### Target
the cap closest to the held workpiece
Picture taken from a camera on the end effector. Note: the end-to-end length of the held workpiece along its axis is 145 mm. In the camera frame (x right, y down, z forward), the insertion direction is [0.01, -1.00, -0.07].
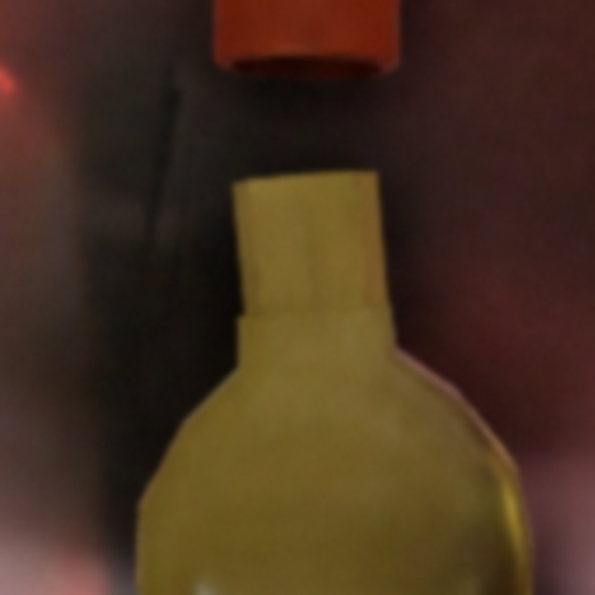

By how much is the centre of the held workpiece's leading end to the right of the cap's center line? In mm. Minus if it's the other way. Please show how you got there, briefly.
Leading end at [304, 178], cap at [307, 67]
Gap along the axis ≈ 12.3 mm
Pushed straight in, it lands at [305, 64]
Its miss has a component of 2.6 px left
Scale that way ≈ 9.07 px/mm
Offset = 2.6 / 9.07 = 0.3 mm
So: -0.3
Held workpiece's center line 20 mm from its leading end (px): [320, 357]
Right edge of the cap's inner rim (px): [385, 69]
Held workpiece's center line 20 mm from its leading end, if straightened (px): [304, 358]
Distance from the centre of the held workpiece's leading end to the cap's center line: 2.2 mm
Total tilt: 5°
